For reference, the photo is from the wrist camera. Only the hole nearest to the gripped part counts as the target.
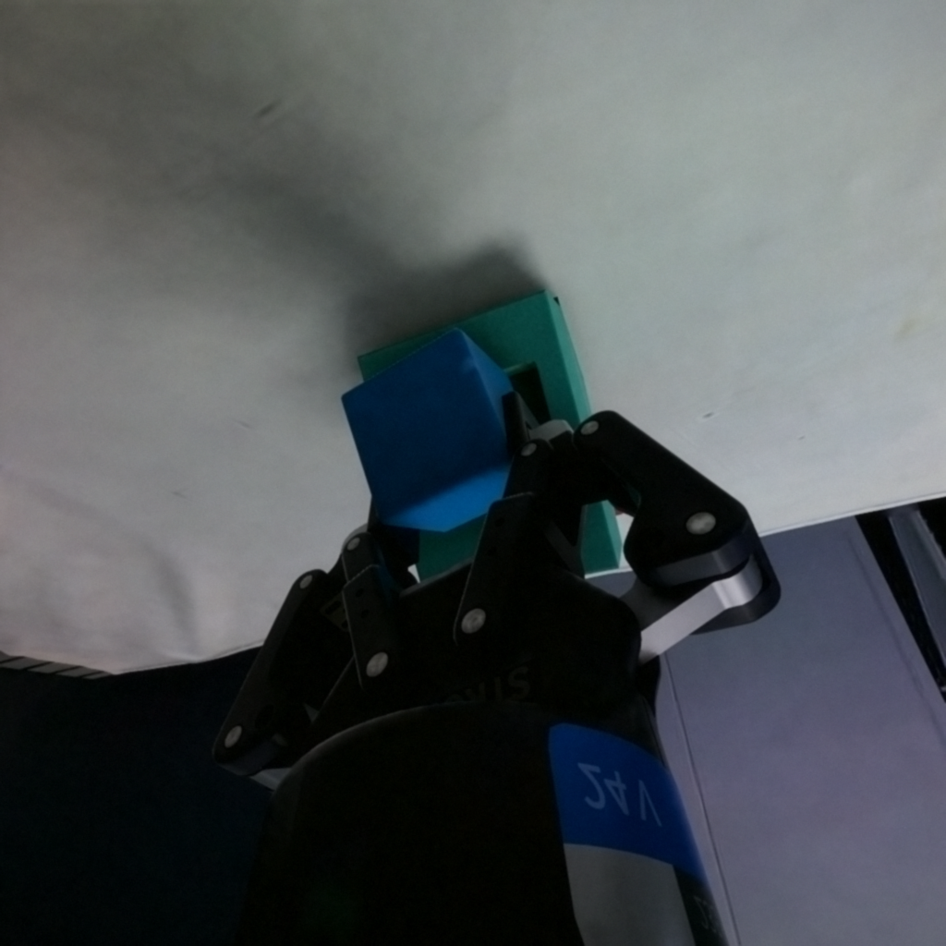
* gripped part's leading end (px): (475, 452)
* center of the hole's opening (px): (493, 436)
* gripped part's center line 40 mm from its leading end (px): (431, 431)
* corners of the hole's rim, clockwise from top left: (422, 394), (535, 359), (567, 481), (454, 508)
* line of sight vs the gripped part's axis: 25°
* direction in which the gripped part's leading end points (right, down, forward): [0.39, 0.15, 0.91]
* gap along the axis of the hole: 8.3 mm
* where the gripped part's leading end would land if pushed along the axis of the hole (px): (481, 451)
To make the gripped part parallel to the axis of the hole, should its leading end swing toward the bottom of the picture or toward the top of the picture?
up
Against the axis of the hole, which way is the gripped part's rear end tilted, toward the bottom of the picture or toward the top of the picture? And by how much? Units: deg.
up, 16°
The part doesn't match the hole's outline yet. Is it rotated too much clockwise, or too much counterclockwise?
It's rotated too much counterclockwise.
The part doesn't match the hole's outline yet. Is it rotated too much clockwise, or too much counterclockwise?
It's rotated too much counterclockwise.
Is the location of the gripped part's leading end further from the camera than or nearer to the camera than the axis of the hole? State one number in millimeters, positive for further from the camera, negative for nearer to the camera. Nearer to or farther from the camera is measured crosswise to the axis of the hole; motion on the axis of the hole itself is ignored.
6.5
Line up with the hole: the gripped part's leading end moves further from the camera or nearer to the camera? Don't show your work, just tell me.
nearer
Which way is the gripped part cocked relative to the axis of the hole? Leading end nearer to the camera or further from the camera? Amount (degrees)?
nearer, 2°
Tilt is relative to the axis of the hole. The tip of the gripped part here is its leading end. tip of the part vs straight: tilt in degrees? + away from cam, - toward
-2°
